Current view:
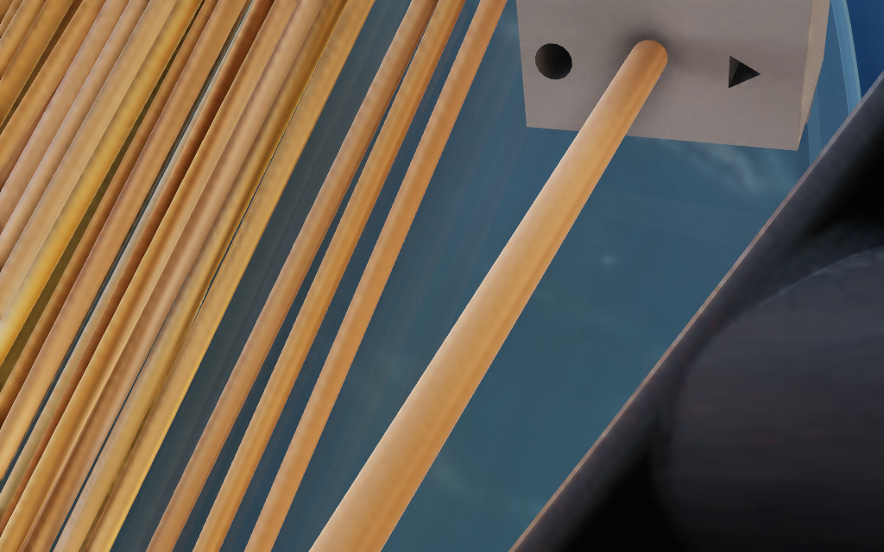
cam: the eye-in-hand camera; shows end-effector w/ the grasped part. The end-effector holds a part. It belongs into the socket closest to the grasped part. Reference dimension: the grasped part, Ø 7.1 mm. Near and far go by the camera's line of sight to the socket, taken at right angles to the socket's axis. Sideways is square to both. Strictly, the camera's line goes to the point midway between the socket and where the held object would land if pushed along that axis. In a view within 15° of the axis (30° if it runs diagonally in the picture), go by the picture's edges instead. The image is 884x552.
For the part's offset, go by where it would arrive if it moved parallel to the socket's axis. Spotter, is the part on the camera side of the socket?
Yes
